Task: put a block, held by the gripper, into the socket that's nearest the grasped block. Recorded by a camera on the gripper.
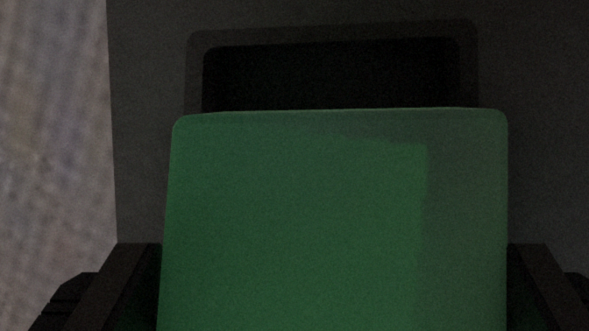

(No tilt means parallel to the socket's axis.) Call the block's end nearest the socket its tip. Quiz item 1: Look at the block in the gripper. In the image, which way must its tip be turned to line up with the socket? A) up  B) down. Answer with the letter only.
A
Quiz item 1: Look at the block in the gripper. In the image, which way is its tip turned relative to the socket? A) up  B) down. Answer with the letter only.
B
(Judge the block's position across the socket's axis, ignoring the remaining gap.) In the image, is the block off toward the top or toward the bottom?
Bottom
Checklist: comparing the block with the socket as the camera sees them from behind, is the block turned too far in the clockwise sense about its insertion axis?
Yes
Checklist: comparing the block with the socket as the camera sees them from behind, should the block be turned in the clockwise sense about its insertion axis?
No
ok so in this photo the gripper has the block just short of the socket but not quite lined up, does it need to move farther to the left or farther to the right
farther to the left
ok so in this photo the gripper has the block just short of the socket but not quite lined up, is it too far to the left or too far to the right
too far to the right
